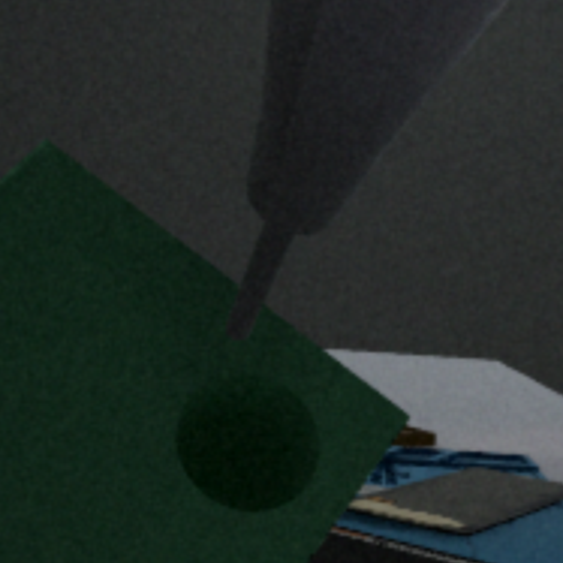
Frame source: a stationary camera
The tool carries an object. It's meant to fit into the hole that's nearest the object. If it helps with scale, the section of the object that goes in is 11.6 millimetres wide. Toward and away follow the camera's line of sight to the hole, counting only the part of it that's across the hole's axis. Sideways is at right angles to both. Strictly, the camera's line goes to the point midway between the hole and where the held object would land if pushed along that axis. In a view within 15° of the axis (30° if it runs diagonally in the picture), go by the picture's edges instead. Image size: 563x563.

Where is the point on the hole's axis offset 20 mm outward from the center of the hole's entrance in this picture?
[313, 341]
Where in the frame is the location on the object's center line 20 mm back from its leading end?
[303, 172]
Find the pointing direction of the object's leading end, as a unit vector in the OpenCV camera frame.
[-0.32, 0.45, 0.83]
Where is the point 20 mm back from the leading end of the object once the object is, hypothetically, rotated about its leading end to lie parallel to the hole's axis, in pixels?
[307, 190]
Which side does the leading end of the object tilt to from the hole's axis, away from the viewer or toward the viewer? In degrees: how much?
3 deg toward
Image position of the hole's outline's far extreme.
[280, 384]
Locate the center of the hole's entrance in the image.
[249, 441]
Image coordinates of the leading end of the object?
[237, 329]
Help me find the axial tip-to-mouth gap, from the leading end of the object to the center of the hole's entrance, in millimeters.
12
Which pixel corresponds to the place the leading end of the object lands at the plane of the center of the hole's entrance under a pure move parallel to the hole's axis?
[206, 391]
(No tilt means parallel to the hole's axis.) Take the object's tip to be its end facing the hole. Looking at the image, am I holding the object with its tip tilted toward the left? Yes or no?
No
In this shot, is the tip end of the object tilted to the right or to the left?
It's tilted to the right.
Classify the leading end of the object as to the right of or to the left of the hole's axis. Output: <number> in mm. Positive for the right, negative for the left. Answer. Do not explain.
-5
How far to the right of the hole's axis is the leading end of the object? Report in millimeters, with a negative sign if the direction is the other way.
-5
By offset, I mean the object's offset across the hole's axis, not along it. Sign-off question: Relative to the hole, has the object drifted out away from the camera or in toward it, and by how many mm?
Out away from the camera, 2 mm
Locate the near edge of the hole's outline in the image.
[216, 502]
